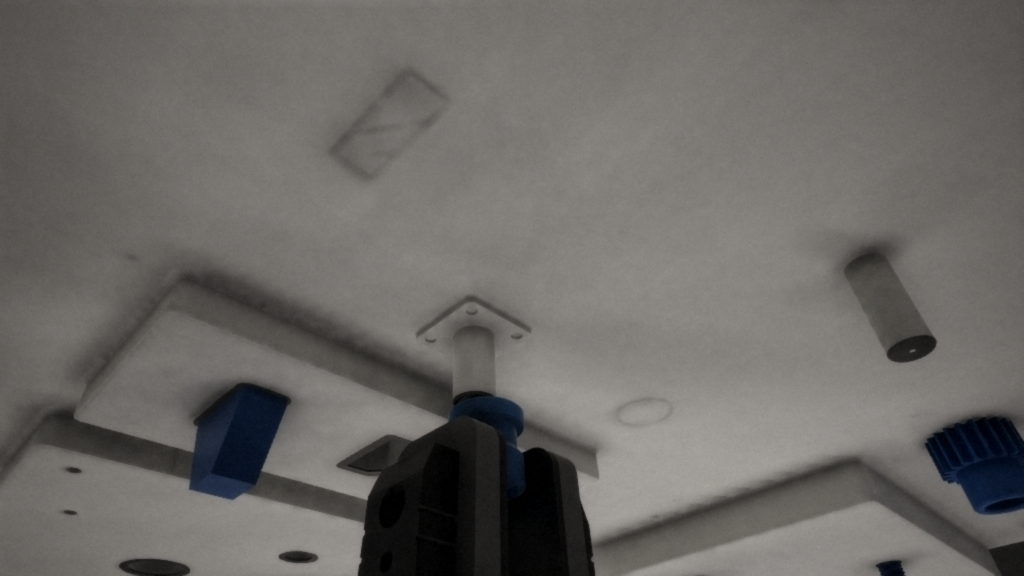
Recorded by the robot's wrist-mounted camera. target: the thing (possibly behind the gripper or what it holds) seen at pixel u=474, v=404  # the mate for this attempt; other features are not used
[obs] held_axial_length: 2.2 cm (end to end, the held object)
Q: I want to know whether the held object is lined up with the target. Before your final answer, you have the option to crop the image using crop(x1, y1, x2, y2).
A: crop(440, 350, 560, 470)
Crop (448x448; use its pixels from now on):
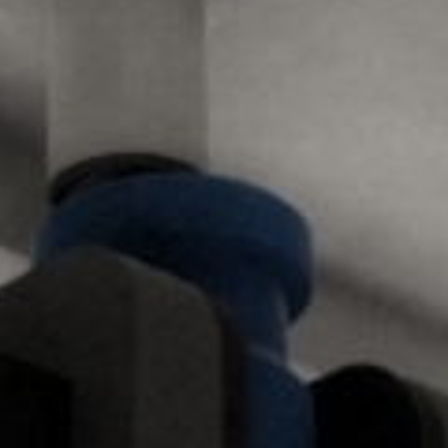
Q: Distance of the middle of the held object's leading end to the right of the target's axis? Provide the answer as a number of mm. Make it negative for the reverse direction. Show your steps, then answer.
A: Leading end at [173, 238], target at [129, 204]
Gap along the axis ≈ 0.4 mm
Pushed straight on, it lands at [173, 230]
Its miss has a component of 43.4 px to the right
Scale that way ≈ 19.68 px/mm
Offset = 43.4 / 19.68 = 2.2 mm
So: +2.2
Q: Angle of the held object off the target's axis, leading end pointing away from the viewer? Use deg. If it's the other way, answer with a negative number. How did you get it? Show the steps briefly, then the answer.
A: Leading end at [173, 238]
10 mm back along its center line: [176, 423]
If it were straight, that would be at [177, 423]
The difference has a component of 0.0 px toward the viewer
At about 8.69 px/mm, that's 0.0 / 8.69 = 0.0 mm
Its tail end leans asin(0.0 / 10) = 0° that way
So: 0
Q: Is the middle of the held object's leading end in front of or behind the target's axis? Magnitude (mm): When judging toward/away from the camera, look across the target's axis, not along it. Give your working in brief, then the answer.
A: Leading end at [173, 238], target at [129, 204]
Gap along the axis ≈ 0.4 mm
Pushed straight on, it lands at [173, 230]
Its miss has a component of 27.4 px away from the viewer
Scale that way ≈ 9.64 px/mm
Offset = 27.4 / 9.64 = 2.8 mm
So: Behind, 2.8 mm
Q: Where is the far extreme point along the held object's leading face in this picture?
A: [173, 303]
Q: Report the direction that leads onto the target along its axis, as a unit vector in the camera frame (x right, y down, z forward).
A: [-0.05, -0.77, 0.64]
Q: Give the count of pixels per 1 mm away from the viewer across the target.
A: 9.8
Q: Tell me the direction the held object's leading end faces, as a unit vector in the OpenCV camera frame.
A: [-0.04, -0.77, 0.64]
